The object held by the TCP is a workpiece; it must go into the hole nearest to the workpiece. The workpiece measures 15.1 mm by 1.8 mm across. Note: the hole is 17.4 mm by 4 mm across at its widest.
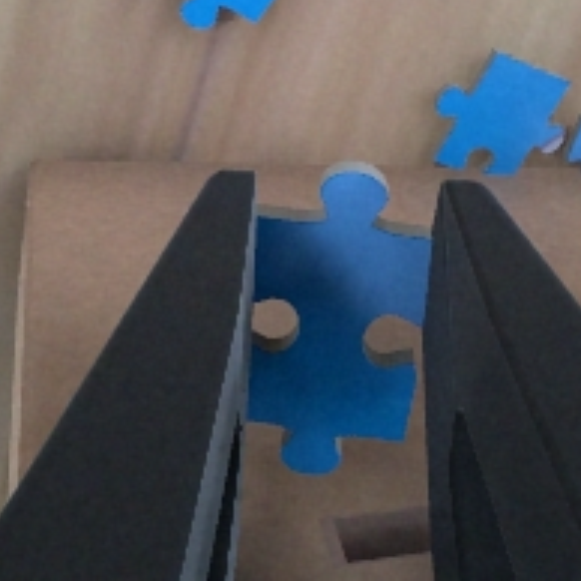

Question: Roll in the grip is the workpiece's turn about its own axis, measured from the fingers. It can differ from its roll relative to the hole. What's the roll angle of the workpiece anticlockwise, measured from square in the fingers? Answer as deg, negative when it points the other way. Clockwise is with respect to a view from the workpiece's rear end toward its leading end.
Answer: -2
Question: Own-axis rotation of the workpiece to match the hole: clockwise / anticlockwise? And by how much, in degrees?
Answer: anticlockwise, 18 degrees
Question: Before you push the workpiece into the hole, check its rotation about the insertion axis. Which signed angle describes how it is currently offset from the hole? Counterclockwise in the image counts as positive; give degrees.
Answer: -18°
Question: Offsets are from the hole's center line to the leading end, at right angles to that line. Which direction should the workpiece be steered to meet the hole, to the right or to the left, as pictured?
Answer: It should be steered to the right.
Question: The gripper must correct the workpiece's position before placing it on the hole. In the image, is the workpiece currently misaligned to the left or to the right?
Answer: To the left
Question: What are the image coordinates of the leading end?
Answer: [307, 466]
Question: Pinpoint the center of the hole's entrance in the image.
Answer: [430, 529]
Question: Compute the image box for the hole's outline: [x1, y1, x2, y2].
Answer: [332, 499, 526, 563]
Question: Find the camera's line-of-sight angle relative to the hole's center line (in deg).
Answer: 42 degrees
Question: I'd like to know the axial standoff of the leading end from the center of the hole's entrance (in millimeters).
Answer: 4.9 mm
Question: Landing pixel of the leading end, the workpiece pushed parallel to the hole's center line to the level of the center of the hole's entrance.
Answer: [297, 507]
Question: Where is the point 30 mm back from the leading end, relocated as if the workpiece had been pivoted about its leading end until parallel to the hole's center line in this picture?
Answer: [380, 170]
